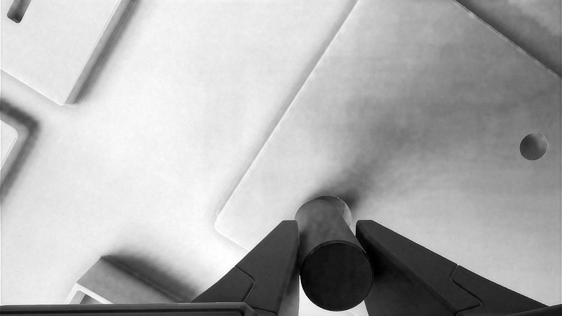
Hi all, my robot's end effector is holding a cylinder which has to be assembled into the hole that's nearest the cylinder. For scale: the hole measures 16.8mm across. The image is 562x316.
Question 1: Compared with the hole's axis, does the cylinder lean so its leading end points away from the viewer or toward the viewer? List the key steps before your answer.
Leading end at (317, 222)
30 mm back along its center line: (327, 249)
If it were straight, that would be at (328, 261)
The difference has a component of 10.8 px toward the viewer
At about 3.53 px/mm, that's 10.8 / 3.53 = 3.1 mm
Its tail end leans asin(3.1 / 30) = 6° that way, so its leading end points away from the viewer
Answer: Away
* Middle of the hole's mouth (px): (326, 219)
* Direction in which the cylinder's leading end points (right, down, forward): [0.00, -0.08, 1.00]
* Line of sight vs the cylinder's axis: 15 degrees
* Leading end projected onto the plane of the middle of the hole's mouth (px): (317, 220)
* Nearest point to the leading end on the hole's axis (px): (327, 221)
